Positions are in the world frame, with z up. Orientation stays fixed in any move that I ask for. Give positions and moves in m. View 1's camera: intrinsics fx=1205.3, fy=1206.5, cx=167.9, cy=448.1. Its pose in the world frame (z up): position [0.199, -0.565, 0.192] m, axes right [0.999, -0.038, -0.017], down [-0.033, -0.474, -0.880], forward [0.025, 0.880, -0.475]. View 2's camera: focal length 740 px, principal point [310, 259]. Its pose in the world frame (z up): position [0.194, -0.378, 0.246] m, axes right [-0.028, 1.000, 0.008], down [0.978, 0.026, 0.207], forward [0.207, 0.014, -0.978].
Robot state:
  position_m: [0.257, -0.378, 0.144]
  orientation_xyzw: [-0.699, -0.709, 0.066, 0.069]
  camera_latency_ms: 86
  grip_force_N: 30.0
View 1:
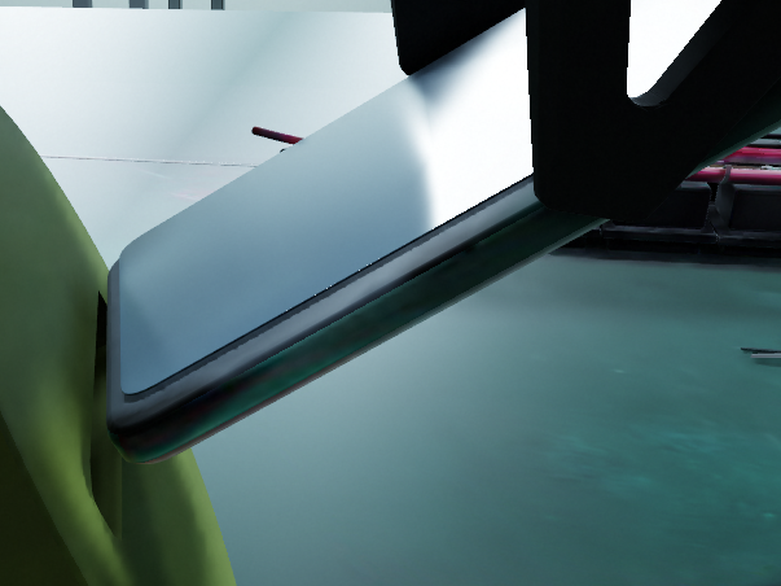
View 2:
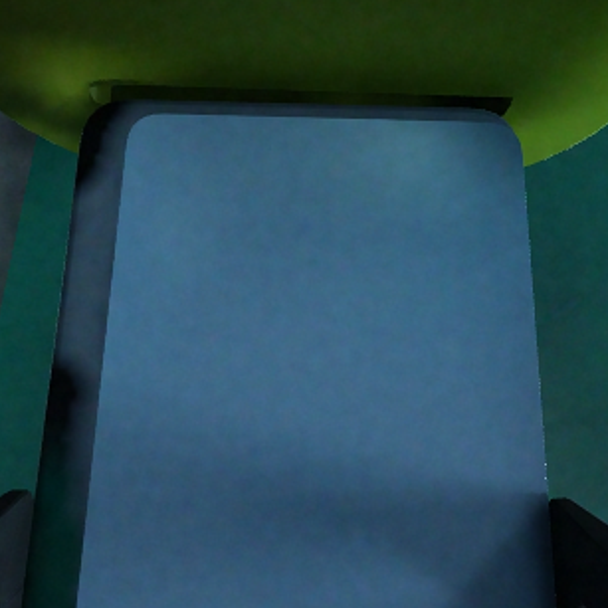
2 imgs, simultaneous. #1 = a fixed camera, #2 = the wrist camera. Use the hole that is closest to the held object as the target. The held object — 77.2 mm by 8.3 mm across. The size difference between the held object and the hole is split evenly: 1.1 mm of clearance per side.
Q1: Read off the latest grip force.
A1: 30.0 N
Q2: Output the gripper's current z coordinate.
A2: 0.144 m
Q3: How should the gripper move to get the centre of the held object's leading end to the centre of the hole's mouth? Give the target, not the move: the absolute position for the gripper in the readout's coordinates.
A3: [0.256, -0.378, 0.136]
